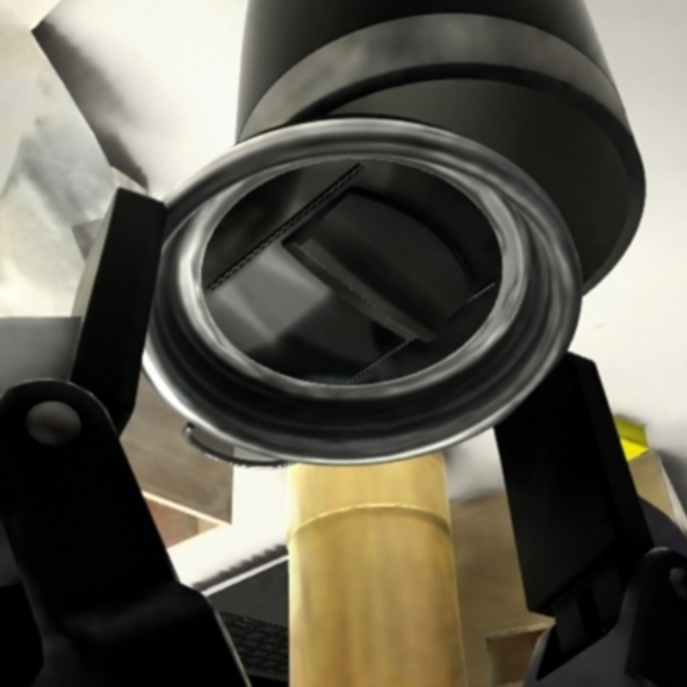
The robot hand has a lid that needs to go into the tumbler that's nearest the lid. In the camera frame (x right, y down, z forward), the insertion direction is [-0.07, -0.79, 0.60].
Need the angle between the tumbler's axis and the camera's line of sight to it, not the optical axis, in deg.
48.1°
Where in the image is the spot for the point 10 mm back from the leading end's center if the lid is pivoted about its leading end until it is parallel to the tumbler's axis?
(355, 328)
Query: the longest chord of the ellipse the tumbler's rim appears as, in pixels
384 px
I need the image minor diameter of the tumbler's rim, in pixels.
259 px
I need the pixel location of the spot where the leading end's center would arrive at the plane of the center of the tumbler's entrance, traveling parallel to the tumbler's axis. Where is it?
(350, 236)
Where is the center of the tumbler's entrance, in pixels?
(438, 233)
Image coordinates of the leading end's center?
(353, 279)
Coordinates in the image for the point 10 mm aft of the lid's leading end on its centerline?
(355, 321)
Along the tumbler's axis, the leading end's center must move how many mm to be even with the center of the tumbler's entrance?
9.5 mm
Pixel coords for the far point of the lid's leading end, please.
(372, 404)
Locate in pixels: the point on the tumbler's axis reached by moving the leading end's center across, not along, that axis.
(444, 276)
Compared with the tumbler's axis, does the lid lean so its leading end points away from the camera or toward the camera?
Away
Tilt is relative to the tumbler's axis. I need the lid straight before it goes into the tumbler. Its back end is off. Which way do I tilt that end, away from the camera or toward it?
Away from the camera.
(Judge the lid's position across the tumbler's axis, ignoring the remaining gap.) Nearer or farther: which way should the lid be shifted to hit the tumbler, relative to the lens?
Farther
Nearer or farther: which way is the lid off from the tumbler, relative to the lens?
Nearer
